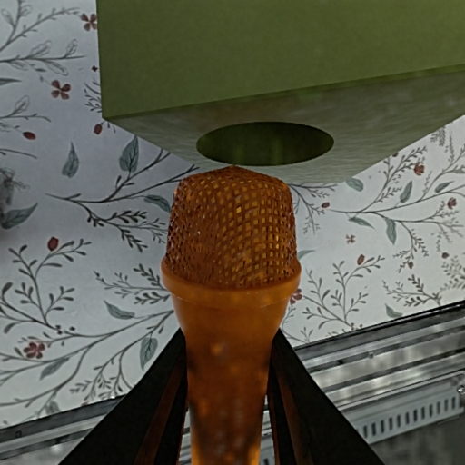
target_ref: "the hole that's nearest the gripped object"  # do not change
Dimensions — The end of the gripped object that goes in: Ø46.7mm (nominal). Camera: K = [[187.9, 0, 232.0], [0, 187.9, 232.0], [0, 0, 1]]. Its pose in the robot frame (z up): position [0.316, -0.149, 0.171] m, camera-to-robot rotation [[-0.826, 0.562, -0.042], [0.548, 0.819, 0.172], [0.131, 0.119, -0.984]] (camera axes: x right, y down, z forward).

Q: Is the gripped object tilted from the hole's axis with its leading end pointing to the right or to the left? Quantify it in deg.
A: 1° right
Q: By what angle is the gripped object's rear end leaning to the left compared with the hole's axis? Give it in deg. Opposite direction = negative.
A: 1
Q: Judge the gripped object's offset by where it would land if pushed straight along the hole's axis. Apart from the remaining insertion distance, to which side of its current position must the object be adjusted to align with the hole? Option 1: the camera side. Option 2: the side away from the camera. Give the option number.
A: 2
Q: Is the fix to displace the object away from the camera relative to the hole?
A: Yes
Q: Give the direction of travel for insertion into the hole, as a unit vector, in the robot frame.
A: [-0.58, -0.82, 0.00]
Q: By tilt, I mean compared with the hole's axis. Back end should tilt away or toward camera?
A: toward
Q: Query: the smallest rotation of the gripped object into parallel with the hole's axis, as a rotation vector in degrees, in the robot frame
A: [5, -4, -1]
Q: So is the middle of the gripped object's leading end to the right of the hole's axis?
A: no
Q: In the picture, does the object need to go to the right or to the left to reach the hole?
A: It needs to go to the right.
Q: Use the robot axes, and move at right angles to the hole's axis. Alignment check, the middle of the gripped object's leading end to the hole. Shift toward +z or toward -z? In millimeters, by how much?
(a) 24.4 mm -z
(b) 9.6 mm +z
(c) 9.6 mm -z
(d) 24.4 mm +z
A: c
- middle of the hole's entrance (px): (261, 151)
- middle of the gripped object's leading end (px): (233, 165)
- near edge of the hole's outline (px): (268, 121)
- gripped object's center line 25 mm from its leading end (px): (231, 237)
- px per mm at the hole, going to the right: 2.6
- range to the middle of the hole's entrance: 8.0 cm
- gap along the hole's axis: 7.9 mm
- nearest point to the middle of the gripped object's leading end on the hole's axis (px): (260, 172)
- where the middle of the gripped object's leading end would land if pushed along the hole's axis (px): (234, 140)
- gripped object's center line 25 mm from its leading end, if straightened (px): (231, 238)
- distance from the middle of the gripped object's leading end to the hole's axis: 15.2 mm
